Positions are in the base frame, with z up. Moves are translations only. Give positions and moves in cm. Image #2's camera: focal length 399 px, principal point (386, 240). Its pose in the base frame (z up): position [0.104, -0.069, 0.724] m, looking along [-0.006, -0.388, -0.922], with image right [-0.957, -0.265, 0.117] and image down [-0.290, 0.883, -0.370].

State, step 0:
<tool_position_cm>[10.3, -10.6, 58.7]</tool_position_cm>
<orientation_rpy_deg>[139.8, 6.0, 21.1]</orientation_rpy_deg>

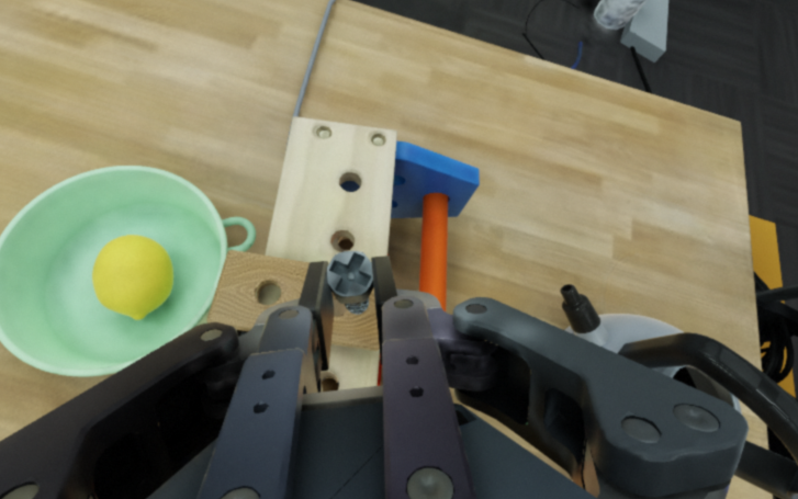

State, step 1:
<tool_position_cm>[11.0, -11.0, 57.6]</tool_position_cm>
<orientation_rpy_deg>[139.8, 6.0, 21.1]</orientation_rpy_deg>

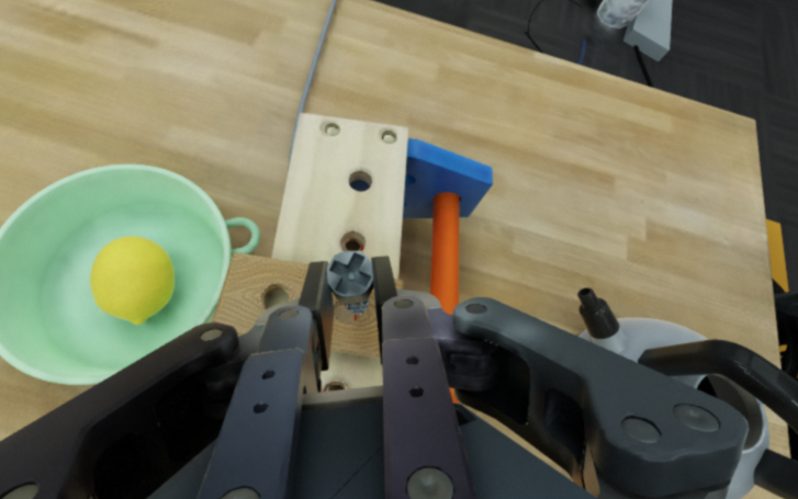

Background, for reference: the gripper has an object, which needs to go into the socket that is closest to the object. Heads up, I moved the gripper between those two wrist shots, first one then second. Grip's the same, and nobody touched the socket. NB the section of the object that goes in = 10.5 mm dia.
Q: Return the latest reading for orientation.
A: [139.8, 6.0, 21.1]
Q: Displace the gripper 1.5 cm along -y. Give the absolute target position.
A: [11.0, -12.5, 57.6]
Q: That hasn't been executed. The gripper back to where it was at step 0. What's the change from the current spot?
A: [-0.7, 0.4, 1.1]
